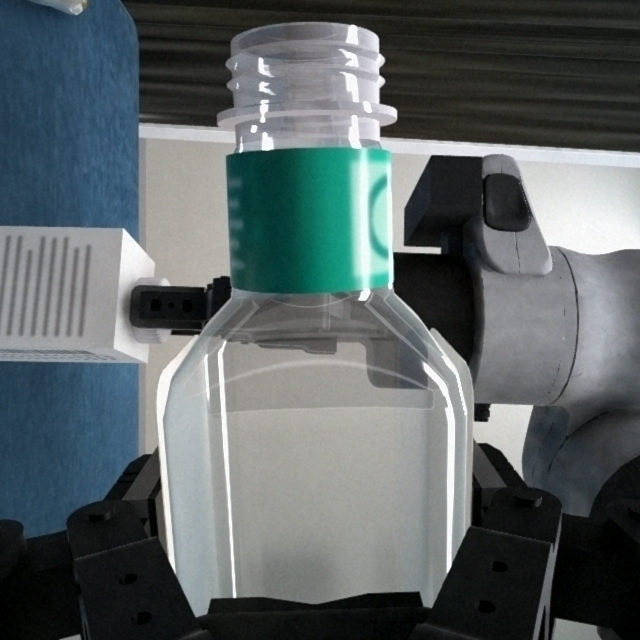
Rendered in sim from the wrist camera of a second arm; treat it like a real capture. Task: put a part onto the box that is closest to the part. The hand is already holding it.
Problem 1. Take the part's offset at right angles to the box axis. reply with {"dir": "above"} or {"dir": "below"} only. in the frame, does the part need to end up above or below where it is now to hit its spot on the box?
{"dir": "above"}

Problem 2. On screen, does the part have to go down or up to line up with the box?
Up
